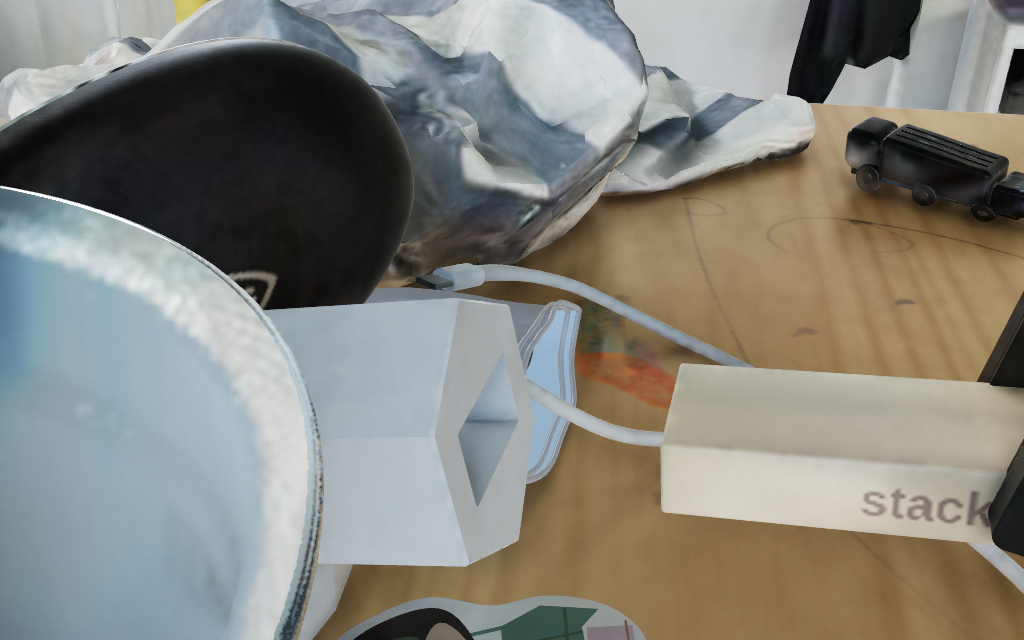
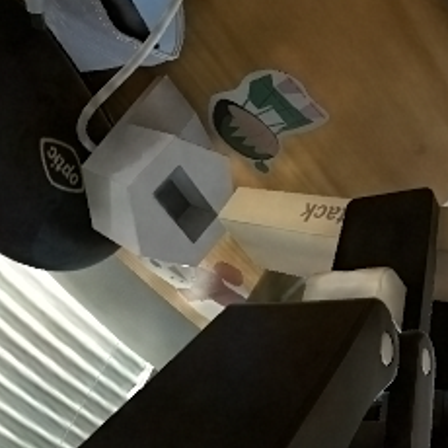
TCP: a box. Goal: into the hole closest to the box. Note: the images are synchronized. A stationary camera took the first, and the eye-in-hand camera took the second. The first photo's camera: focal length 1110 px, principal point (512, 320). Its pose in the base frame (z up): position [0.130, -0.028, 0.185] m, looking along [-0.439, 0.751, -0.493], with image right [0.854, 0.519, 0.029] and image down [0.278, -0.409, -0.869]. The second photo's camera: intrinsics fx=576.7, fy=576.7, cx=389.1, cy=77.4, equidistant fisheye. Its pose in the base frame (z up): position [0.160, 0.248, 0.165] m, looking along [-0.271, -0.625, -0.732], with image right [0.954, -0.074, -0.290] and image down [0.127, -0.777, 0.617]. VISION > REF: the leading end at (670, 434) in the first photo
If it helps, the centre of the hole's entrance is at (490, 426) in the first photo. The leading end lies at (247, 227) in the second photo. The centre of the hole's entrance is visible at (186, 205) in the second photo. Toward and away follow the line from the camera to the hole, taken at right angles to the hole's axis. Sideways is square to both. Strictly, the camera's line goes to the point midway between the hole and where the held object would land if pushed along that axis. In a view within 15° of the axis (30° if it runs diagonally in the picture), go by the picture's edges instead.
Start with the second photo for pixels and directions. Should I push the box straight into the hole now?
No. Tilt the box's tail end 7 degrees down in the image and 2 degrees toward the camera, pivoting on its leading end. Move the box 2 mm toward the camera. Then push it straight in.

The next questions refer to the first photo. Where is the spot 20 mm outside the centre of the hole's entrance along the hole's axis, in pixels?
(605, 424)

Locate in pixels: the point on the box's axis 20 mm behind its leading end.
(800, 444)

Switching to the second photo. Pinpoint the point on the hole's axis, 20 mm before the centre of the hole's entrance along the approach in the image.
(221, 218)

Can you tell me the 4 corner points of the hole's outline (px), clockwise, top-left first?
(179, 163), (218, 215), (193, 244), (151, 193)

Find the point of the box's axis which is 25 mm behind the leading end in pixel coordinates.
(310, 238)

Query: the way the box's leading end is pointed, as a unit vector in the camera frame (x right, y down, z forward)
[-0.86, 0.04, 0.52]

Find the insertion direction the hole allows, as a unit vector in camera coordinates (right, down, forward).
[-0.80, -0.06, 0.59]

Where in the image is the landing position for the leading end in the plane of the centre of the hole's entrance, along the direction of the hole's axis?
(191, 206)

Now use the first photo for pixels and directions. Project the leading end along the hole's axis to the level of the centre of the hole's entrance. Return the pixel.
(489, 437)
